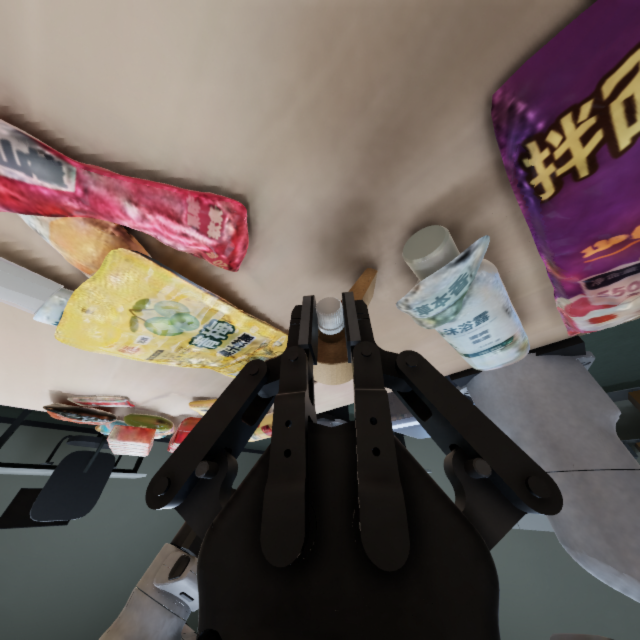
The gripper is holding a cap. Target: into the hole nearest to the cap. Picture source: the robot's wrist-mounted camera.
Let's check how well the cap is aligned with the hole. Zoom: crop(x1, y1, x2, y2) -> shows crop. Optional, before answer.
crop(270, 290, 370, 390)
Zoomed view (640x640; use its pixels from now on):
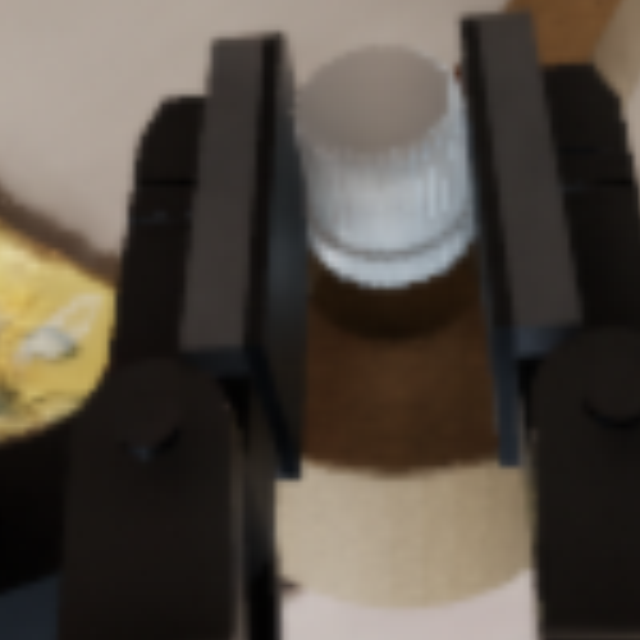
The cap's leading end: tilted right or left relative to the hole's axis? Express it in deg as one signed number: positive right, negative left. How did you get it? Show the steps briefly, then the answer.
Leading end at [393, 220]
10 mm back along its center line: [384, 154]
If it were straight, that would be at [391, 156]
The difference has a component of 6.5 px left
At about 10.25 px/mm, that's 6.5 / 10.25 = 0.6 mm
Its rear end leans asin(0.6 / 10) = 3° that way, so its leading end points right
Answer: 3
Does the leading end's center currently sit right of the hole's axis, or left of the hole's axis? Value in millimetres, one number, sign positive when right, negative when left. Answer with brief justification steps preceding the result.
Leading end at [393, 220], hole at [393, 260]
Gap along the axis ≈ 15.3 mm
Pushed straight in, it lands at [395, 305]
Its miss has a component of 1.1 px right
Scale that way ≈ 8.81 px/mm
Offset = 1.1 / 8.81 = 0.1 mm
Answer: 0.1
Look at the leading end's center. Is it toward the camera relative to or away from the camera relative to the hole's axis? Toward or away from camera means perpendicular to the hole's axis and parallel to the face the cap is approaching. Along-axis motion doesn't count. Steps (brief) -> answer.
Leading end at [393, 220], hole at [393, 260]
Gap along the axis ≈ 15.3 mm
Pushed straight in, it lands at [395, 305]
Its miss has a component of 44.9 px toward the camera
Scale that way ≈ 7.13 px/mm
Offset = 44.9 / 7.13 = 6.3 mm
Answer: toward
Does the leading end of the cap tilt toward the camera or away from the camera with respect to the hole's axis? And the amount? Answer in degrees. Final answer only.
2 degrees toward
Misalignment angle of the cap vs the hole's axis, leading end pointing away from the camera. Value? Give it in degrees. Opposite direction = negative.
-2
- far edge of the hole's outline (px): [391, 187]
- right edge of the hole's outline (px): [490, 258]
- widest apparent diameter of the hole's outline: 190 px
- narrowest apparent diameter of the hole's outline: 153 px
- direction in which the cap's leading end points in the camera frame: [0.12, 0.66, 0.74]
